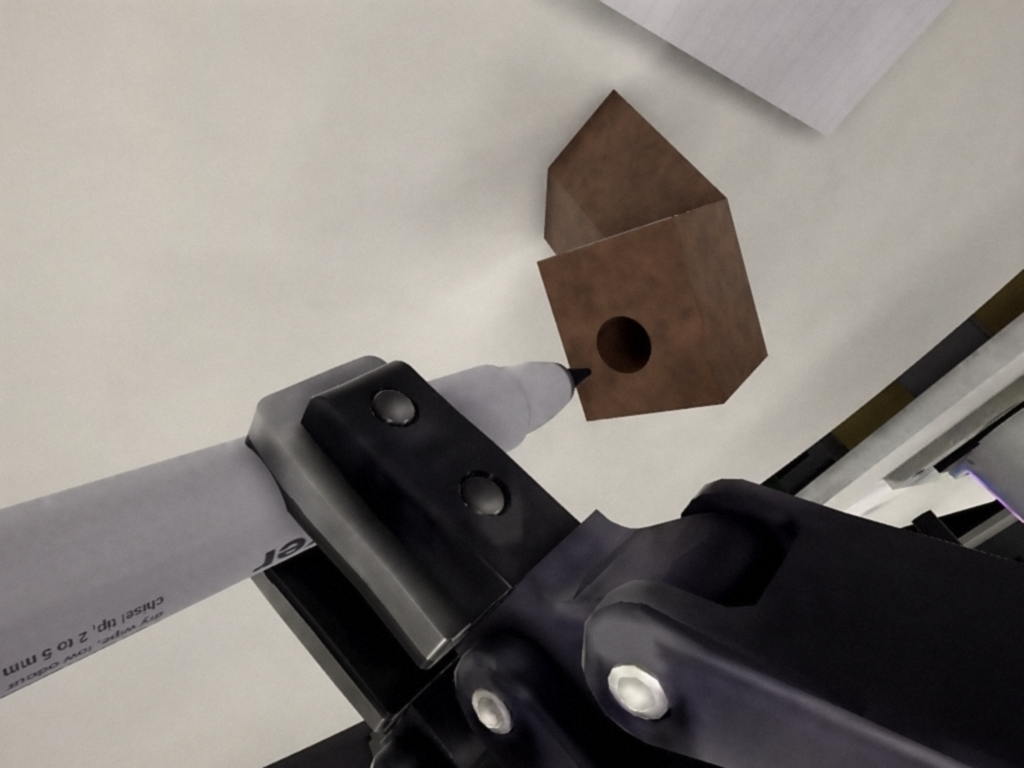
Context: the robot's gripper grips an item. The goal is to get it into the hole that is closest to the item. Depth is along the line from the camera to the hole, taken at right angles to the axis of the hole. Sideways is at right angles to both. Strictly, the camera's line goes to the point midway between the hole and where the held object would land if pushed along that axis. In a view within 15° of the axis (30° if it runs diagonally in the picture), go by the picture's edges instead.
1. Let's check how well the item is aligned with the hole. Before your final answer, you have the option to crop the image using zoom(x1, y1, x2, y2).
zoom(430, 260, 730, 560)
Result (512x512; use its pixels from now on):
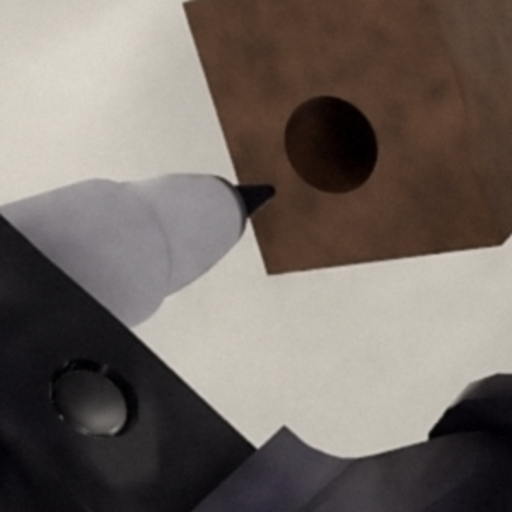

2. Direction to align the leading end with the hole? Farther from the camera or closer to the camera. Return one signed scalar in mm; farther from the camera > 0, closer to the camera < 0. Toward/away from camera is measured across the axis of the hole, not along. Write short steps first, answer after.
Leading end at (261, 194), hole at (329, 145)
Gap along the axis ≈ 20.3 mm
Pushed straight in, it lands at (332, 147)
Its miss has a component of 1.1 px closer to the camera
Scale that way ≈ 6.43 px/mm
Offset = 1.1 / 6.43 = 0.2 mm
=> 0.2

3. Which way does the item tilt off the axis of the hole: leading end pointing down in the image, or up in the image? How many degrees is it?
down, 7°

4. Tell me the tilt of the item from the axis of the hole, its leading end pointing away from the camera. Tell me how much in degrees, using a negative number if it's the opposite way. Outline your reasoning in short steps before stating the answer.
If it were straight, the item would be seen about 35° from end-on
It's seen about 38° from end-on
Its tail end leans 38 - 35 = 3° farther from the camera, so its leading end points closer to the camera
=> -3

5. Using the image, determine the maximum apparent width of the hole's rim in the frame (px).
102 px

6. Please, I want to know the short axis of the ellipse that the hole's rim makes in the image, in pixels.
88 px

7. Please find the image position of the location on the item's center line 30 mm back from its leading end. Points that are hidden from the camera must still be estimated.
(92, 259)

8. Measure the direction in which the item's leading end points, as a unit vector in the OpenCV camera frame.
[0.66, -0.24, 0.72]

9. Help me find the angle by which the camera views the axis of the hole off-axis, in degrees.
30°

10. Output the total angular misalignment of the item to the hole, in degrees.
8°
